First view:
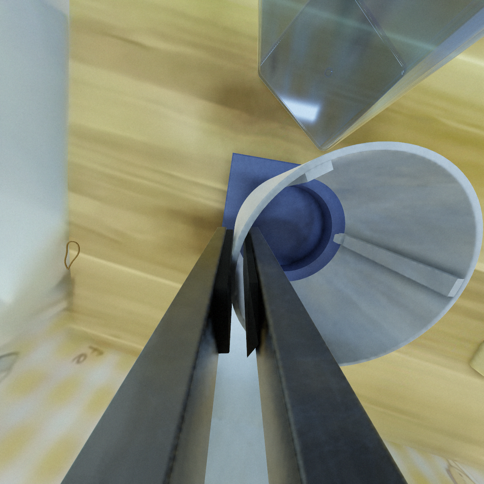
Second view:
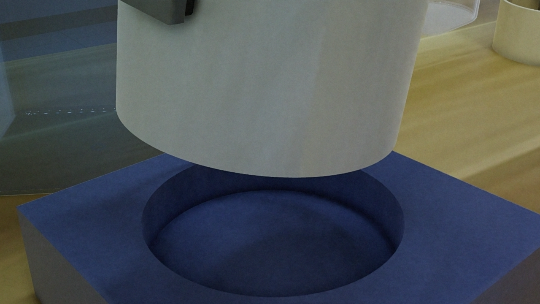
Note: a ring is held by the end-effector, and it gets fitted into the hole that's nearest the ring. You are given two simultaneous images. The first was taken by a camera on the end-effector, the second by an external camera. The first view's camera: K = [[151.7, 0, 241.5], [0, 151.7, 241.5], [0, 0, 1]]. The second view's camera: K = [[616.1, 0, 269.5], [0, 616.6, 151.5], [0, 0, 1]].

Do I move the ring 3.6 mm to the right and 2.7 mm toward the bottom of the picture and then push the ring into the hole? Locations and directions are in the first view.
No. Tilt the ring's back end 6° to the left and 4° toward the top of the picture, pivoting on its leading end. Then make that move, and slide it straight in.
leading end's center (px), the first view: [290, 234]
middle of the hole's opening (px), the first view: [285, 230]
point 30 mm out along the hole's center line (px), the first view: [293, 236]
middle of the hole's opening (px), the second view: [272, 210]
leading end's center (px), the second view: [258, 110]
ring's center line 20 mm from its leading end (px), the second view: [266, 45]
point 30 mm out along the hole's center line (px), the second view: [273, 127]
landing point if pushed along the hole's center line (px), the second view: [259, 212]
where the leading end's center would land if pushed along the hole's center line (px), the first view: [282, 227]
